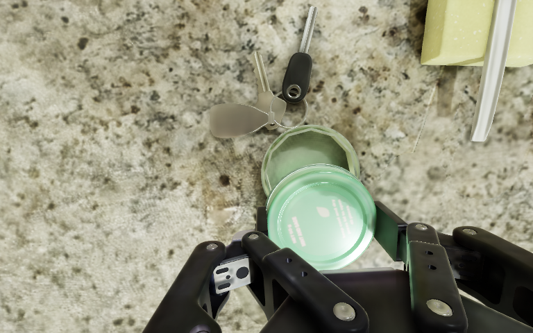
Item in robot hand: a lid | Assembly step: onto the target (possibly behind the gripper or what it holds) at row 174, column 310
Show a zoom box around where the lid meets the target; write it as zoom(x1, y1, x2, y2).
zoom(190, 33, 490, 333)
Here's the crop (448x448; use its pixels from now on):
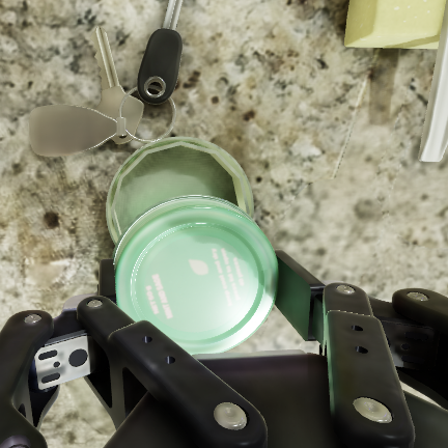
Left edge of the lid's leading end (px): (110, 272)
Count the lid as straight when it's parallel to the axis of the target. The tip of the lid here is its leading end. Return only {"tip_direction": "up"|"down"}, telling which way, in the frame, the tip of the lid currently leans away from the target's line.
{"tip_direction": "up"}
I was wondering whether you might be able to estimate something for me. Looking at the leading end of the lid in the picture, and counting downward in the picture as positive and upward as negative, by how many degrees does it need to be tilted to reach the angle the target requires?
+5°
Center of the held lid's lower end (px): (189, 271)
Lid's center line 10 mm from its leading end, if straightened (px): (194, 279)
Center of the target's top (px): (180, 211)
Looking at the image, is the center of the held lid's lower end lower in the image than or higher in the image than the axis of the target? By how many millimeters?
27.1 mm lower
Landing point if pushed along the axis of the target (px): (188, 268)
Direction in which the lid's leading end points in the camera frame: [-0.01, -0.23, 0.97]
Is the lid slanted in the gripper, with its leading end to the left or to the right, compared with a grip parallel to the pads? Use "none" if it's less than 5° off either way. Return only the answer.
none
